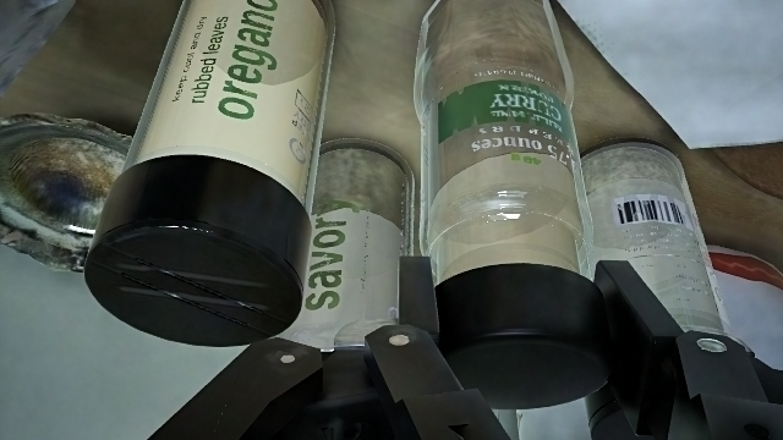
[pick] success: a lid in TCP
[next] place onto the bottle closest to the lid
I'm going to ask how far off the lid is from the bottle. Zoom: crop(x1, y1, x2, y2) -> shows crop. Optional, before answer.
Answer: crop(330, 120, 650, 440)
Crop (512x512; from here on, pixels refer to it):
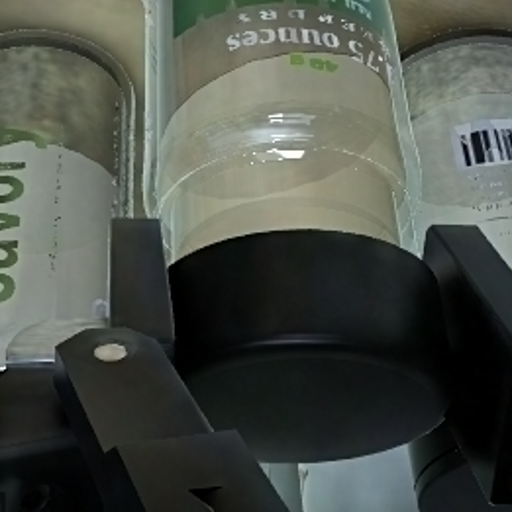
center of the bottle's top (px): (287, 276)
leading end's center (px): (290, 301)
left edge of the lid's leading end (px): (148, 309)
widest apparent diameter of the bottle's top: 263 px
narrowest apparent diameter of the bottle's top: 144 px
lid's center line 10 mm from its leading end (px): (295, 366)
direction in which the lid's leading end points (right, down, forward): [0.03, -0.82, 0.57]
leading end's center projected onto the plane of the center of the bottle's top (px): (288, 276)
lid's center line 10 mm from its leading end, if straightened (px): (296, 363)
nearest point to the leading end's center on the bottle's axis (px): (289, 301)
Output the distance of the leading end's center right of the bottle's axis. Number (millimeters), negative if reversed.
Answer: 0.2
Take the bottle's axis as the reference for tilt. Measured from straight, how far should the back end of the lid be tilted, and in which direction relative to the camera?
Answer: 5°, toward the camera
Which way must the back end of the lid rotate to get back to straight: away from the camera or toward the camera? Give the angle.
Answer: Toward the camera, 5°
